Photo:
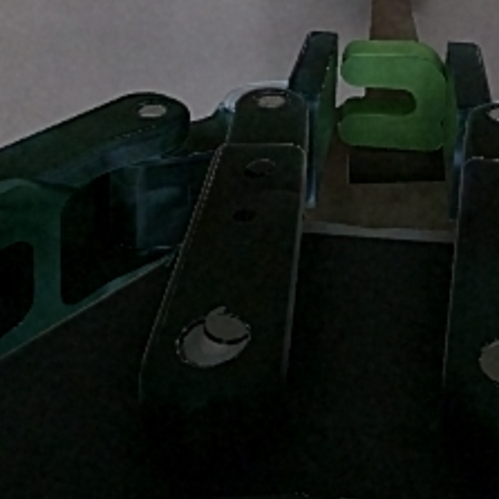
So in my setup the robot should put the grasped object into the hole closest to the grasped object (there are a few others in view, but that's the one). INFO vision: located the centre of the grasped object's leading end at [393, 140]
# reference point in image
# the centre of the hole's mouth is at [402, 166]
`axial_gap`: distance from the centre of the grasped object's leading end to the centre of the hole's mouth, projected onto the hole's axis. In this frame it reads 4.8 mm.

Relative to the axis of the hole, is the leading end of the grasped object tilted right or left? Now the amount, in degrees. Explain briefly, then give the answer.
Leading end at [393, 140]
20 mm back along its center line: [394, 60]
If it were straight, that would be at [392, 72]
The difference has a component of 2.2 px right
At about 4.51 px/mm, that's 2.2 / 4.51 = 0.5 mm
Its tail end leans asin(0.5 / 20) = 1° that way, so its leading end points left
Answer: Left, 1°

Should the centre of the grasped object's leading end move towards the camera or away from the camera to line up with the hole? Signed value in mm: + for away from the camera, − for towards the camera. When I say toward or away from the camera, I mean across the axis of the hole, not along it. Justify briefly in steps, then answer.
Leading end at [393, 140], hole at [402, 166]
Gap along the axis ≈ 4.8 mm
Pushed straight in, it lands at [394, 156]
Its miss has a component of 10.6 px away from the camera
Scale that way ≈ 3.27 px/mm
Offset = 10.6 / 3.27 = 3.2 mm
Answer: -3.2

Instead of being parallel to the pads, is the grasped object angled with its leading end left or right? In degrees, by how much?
Right, 3°

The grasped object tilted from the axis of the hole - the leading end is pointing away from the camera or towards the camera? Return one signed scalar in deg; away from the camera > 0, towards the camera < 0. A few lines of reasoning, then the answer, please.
If it were straight, the grasped object would be seen about 45° from end-on
It's seen about 59° from end-on
Its tail end leans 59 - 45 = 14° away from the camera, so its leading end points towards the camera
Answer: -14

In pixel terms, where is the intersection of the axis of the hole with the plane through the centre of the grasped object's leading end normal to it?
[402, 151]

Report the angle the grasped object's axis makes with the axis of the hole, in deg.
14°
